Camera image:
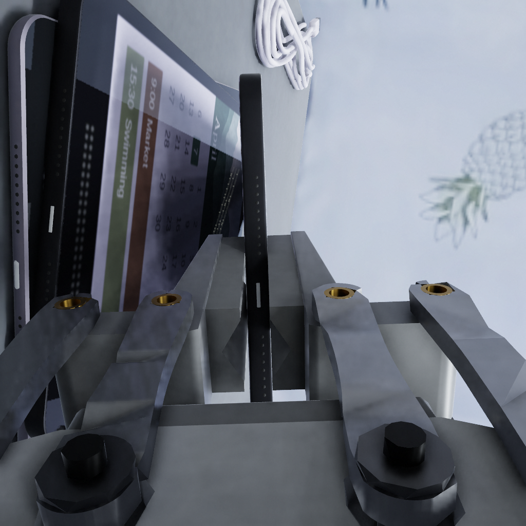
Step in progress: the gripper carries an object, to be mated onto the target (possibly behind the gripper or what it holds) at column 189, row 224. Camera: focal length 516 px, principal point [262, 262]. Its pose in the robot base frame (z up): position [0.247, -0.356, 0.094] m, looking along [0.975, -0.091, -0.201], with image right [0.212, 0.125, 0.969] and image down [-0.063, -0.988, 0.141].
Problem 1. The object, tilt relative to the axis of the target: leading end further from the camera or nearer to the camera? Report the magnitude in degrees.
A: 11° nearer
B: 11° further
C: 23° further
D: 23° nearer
A

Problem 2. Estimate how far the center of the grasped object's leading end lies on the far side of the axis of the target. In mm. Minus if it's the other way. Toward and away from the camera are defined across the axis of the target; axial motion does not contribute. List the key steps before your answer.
Leading end at [254, 278], target at [189, 224]
Gap along the axis ≈ 28.8 mm
Pushed straight on, it lands at [197, 269]
Its miss has a component of 13.9 px further from the camera
Scale that way ≈ 0.72 px/mm
Offset = 13.9 / 0.72 = 19.3 mm
=> 19.3

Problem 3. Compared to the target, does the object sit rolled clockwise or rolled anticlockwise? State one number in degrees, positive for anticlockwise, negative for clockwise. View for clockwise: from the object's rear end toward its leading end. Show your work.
Across its leading end, its midline runs from [249, 136] to [259, 417]
Matched to the target, that would run from [249, 135] to [259, 415]
So it's rolled about 3° clockwise
=> -3

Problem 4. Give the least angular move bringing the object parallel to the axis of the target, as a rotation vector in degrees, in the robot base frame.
[9, -12, 0]

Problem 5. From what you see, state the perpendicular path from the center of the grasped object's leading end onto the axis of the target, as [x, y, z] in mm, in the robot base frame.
[-17.6, 21.8, 0.0]

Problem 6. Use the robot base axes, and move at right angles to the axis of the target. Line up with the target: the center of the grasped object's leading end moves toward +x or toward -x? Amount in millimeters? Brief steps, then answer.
Move toward the bottom of the picture ≈ -20.2 mm, along [-0.08, -1.00, 0.00]
Move further from the camera ≈ -19.3 mm, along [1.00, -0.08, 0.00]
x: -20.2 × -0.08 + -19.3 × 1.0 = -17.7 mm
=> -x, 17.7 mm

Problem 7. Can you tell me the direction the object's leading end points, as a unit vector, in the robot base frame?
[-0.20, -0.16, -0.97]

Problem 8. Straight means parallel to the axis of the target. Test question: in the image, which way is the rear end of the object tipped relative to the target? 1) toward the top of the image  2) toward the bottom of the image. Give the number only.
1

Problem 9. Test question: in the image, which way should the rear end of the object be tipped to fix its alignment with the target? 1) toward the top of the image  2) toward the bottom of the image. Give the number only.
2

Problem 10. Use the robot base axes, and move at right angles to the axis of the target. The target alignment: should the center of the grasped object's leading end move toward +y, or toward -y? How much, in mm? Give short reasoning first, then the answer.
Move toward the bottom of the picture ≈ -20.2 mm, along [-0.08, -1.00, 0.00]
Move further from the camera ≈ -19.3 mm, along [1.00, -0.08, 0.00]
y: -20.2 × -1.0 + -19.3 × -0.08 = 21.7 mm
=> +y, 21.7 mm

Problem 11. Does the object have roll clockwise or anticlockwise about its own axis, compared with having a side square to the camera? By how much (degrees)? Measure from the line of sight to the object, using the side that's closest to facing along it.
anticlockwise, 3°

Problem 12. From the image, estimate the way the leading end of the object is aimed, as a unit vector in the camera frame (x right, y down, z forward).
[-1.00, 0.04, 0.01]

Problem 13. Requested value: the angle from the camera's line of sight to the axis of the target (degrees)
70°

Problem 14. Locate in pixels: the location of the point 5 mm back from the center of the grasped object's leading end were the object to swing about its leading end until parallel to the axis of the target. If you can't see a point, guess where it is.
[264, 279]

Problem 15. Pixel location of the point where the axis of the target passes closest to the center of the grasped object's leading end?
[251, 232]
